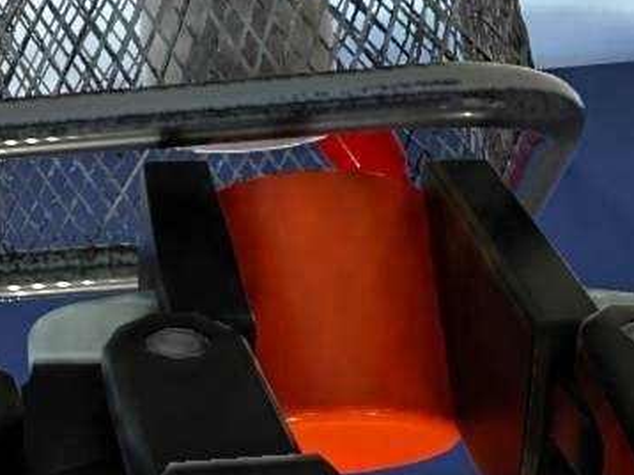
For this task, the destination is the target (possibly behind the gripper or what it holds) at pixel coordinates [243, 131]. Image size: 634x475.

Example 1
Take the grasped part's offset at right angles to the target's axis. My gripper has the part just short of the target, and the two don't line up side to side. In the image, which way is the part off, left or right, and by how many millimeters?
Right, 6.1 mm
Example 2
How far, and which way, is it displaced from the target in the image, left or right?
6.1 mm right
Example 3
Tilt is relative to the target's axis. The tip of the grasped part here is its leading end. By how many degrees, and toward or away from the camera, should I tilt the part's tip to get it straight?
10 degrees, toward the camera.
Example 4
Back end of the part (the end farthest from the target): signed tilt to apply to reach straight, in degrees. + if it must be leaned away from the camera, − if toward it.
10°
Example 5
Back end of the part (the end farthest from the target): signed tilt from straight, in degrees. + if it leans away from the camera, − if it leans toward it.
-10°
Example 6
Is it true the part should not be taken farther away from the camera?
No
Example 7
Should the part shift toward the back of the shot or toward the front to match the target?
Toward the back
